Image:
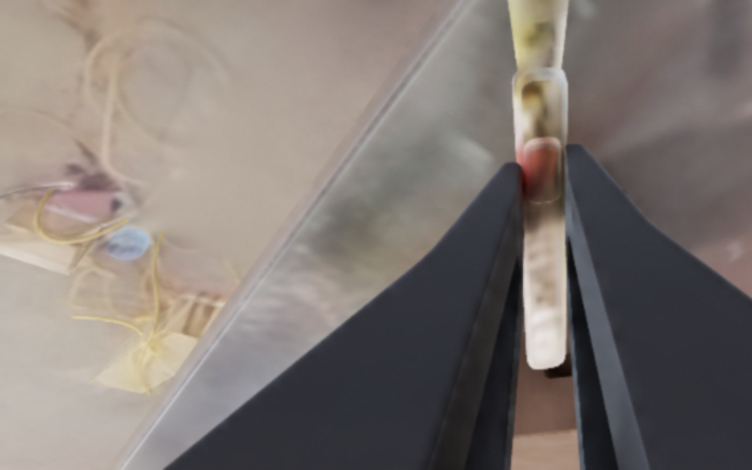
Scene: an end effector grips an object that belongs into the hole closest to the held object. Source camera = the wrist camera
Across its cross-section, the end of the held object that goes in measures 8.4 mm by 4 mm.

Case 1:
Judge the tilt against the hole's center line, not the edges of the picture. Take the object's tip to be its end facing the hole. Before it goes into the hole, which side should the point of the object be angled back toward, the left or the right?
It should be angled back toward the right.

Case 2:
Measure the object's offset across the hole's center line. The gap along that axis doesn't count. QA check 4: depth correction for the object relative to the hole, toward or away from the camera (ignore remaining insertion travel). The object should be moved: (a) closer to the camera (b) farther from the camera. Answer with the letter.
b

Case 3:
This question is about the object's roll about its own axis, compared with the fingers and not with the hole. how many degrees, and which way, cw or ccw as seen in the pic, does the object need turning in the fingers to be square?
7.5° cw

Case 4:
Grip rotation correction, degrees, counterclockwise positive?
-7.5°

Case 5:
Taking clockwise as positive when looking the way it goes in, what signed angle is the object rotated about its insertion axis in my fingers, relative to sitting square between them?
-7.5°

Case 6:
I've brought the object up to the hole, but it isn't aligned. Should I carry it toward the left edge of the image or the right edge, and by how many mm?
The right edge, 4 mm

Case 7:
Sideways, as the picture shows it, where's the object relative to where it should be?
Too far left

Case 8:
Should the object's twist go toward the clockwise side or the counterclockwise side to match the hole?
clockwise

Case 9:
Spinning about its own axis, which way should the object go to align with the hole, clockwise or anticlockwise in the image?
It should go clockwise.
